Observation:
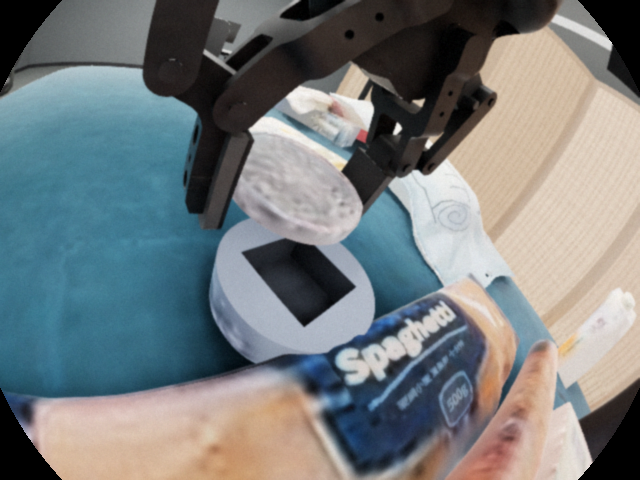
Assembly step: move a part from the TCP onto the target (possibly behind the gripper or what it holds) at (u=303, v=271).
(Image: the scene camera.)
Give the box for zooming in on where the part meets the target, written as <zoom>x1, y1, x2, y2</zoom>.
<zoom>140, 50, 480, 390</zoom>
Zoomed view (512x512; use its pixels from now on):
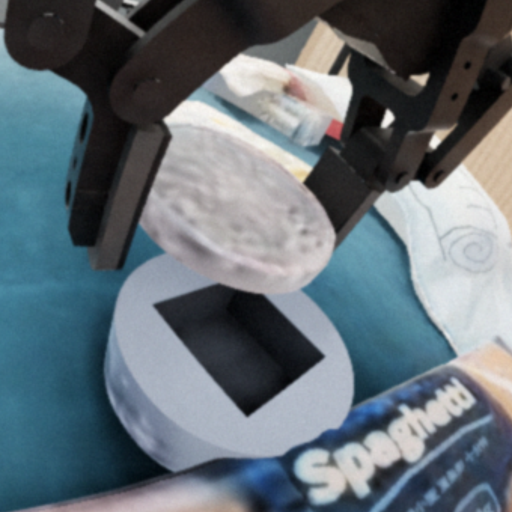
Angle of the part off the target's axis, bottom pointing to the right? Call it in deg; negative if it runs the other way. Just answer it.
-6
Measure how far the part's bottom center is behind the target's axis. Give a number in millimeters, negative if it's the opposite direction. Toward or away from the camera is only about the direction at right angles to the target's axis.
28.8
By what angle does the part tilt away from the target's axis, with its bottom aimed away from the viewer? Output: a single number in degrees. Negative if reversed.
5
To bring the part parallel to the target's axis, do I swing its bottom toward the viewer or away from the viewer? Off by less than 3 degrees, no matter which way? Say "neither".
toward
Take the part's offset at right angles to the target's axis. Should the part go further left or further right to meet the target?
right
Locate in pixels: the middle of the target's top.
(245, 333)
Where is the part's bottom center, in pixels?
(230, 204)
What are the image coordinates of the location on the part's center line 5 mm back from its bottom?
(239, 190)
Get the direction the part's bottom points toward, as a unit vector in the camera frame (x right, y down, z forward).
[-0.52, 0.61, 0.60]
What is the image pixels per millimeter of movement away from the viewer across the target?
3.0
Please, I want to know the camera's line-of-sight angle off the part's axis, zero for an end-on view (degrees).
60 degrees
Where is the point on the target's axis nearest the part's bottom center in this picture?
(270, 294)
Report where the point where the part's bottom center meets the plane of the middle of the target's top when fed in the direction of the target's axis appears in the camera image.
(213, 241)
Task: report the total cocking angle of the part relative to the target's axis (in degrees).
8 degrees
